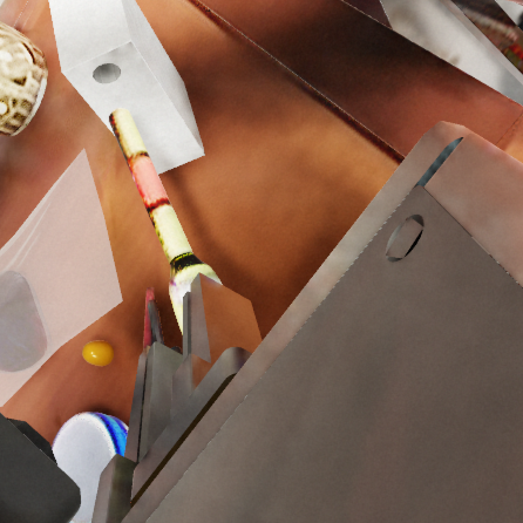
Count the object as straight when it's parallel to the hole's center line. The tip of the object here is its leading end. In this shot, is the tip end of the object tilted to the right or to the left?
It's tilted to the left.
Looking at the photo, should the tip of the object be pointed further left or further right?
It should be pointed further right.
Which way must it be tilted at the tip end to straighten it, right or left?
right
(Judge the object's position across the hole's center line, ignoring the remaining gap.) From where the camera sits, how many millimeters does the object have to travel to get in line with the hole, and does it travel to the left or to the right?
0.6 mm, to the left
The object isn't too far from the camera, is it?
No, it isn't.
